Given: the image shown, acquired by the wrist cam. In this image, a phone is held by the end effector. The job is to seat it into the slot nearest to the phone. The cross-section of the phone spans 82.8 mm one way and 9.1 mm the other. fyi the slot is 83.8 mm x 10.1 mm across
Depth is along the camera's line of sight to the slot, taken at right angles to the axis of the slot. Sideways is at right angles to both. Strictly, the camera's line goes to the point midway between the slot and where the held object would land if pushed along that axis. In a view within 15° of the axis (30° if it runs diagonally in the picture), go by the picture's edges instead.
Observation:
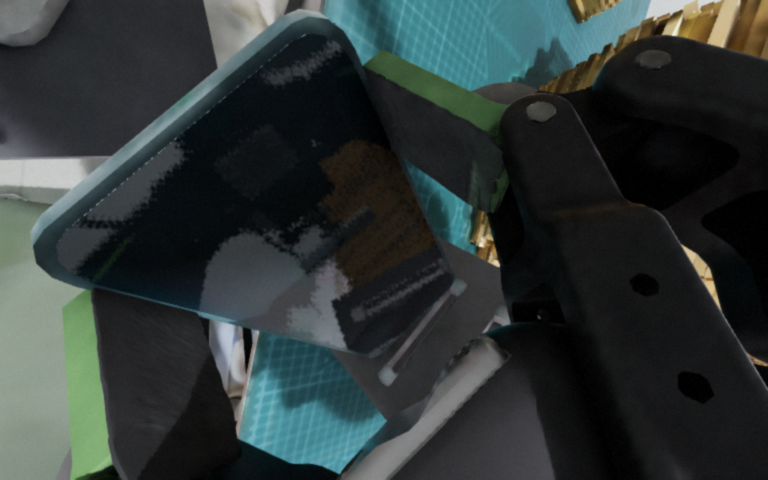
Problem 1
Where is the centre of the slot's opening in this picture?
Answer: [425, 327]

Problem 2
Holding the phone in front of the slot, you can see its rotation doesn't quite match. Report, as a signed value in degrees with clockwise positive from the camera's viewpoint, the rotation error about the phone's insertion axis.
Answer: +11 degrees

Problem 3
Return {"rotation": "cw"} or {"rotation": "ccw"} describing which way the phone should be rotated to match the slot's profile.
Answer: {"rotation": "ccw"}

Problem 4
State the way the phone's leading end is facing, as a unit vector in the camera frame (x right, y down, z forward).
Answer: [0.39, 0.49, 0.78]

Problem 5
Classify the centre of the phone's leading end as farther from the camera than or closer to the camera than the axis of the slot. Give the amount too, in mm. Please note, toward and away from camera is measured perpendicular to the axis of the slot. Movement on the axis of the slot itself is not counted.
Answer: farther, 2.6 mm

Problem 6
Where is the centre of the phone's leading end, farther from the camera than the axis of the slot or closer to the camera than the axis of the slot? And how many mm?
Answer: farther, 2.6 mm

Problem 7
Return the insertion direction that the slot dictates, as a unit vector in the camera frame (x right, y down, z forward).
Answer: [0.29, 0.60, 0.75]

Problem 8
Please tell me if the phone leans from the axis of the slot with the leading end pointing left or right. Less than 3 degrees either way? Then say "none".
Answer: right

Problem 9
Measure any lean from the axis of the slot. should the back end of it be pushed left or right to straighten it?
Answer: right

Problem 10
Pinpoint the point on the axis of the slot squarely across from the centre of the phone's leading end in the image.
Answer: [420, 316]

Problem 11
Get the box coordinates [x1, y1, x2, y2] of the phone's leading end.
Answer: [375, 279, 452, 354]

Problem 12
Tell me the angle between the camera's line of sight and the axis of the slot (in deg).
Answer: 20 degrees

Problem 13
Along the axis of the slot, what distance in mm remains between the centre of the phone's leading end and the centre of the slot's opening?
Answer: 23.6 mm

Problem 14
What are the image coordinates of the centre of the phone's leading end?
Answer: [413, 315]

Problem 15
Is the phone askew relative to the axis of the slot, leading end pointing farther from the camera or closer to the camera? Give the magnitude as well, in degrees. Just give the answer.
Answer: farther, 4 degrees

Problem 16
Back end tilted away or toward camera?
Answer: toward

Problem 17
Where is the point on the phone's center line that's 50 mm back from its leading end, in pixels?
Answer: [388, 295]

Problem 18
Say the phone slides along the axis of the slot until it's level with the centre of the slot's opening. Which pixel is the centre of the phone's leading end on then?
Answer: [419, 326]
